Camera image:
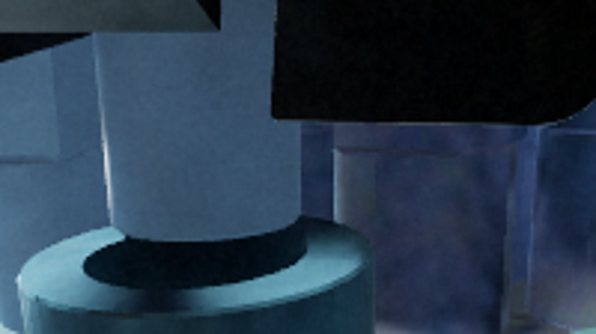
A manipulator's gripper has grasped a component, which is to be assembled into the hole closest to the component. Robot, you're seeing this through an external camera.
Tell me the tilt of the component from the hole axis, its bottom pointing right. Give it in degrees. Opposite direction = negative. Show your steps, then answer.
Bottom at (206, 220)
20 mm back along its center line: (198, 92)
If it were straight, that would be at (195, 93)
The difference has a component of 3.0 px right
At about 6.46 px/mm, that's 3.0 / 6.46 = 0.5 mm
Its top leans asin(0.5 / 20) = 1° that way, so its bottom points left
Answer: -1
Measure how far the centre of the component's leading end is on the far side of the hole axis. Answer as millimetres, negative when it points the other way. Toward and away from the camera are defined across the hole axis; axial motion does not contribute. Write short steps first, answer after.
Bottom at (206, 220), hole at (194, 254)
Gap along the axis ≈ 1.4 mm
Pushed straight in, it lands at (206, 229)
Its miss has a component of 23.8 px away from the camera
Scale that way ≈ 1.65 px/mm
Offset = 23.8 / 1.65 = 14.4 mm
Answer: 14.4
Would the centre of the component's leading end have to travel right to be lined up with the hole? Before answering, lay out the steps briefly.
Bottom at (206, 220), hole at (194, 254)
Gap along the axis ≈ 1.4 mm
Pushed straight in, it lands at (206, 229)
Its miss has a component of 14.2 px right
Scale that way ≈ 6.37 px/mm
Offset = 14.2 / 6.37 = 2.2 mm
Answer: No
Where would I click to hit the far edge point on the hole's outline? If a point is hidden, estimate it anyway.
(192, 226)
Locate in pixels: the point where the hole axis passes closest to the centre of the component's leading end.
(193, 245)
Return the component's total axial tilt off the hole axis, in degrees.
2
